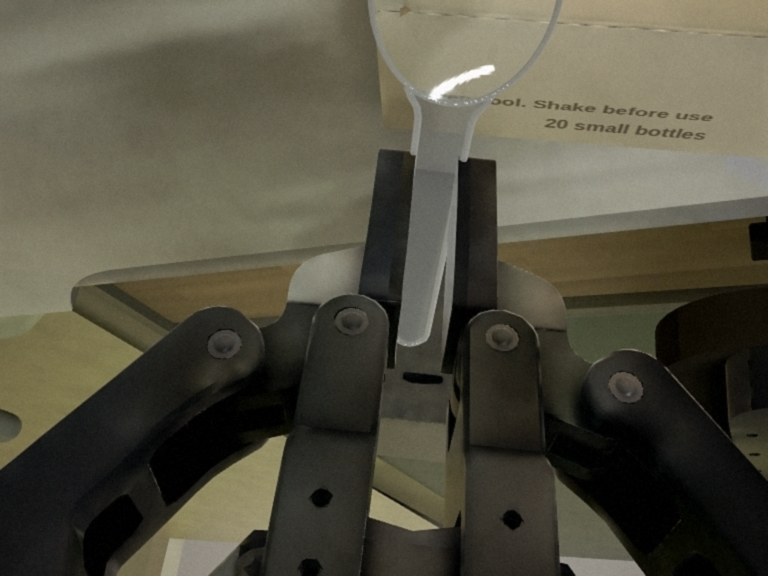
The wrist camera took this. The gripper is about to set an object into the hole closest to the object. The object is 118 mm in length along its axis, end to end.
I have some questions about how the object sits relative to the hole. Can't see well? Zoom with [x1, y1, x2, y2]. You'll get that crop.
[320, 240, 490, 410]
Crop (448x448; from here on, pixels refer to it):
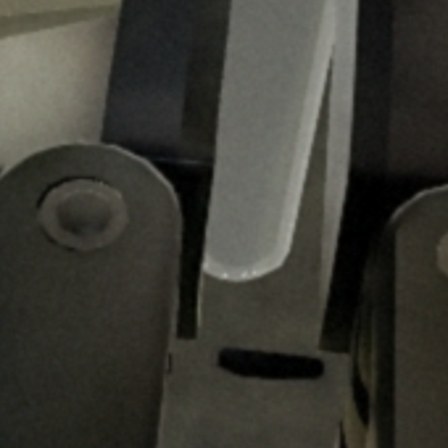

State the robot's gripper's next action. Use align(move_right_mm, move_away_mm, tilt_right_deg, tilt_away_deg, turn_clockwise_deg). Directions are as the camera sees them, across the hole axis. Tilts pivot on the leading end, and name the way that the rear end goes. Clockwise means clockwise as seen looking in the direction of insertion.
align(5.8, -2.3, 0, -11, 0)

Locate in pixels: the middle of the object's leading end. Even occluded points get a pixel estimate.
(230,273)

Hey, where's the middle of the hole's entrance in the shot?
(269,365)

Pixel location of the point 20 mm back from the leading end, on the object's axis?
(250,154)

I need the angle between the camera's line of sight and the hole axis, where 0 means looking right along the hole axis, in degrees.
19.3

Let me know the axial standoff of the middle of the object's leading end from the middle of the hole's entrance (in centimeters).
1.7

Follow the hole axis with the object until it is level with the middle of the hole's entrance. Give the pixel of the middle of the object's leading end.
(219,334)

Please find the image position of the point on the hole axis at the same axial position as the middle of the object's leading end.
(284,307)
